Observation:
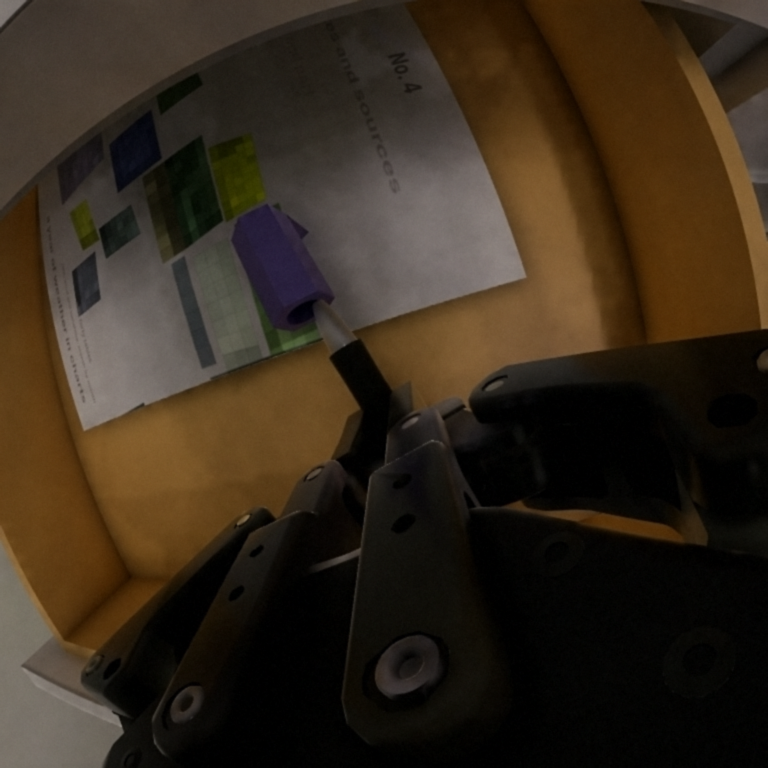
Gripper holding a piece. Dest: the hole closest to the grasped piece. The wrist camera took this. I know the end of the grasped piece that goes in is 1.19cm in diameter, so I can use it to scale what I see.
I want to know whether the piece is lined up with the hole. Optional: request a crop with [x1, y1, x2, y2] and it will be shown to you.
[190, 190, 420, 420]
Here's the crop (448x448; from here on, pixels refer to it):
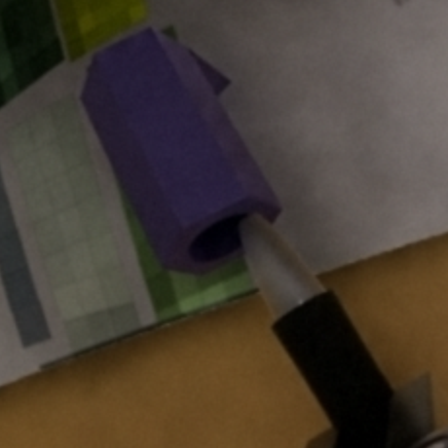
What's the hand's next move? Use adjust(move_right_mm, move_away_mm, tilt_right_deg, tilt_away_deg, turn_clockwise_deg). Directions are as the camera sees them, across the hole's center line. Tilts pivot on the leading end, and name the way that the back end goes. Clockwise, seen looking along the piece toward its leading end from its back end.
adjust(-5.0, 4.8, -2, -14, 0)
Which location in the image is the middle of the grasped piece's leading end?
[247, 218]
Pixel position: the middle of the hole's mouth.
[223, 238]
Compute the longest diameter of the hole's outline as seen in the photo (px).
78 px
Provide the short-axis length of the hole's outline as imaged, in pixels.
34 px
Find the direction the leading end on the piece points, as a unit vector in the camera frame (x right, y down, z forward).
[-0.52, -0.85, -0.05]
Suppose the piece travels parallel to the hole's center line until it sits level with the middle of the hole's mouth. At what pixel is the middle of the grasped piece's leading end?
[243, 212]
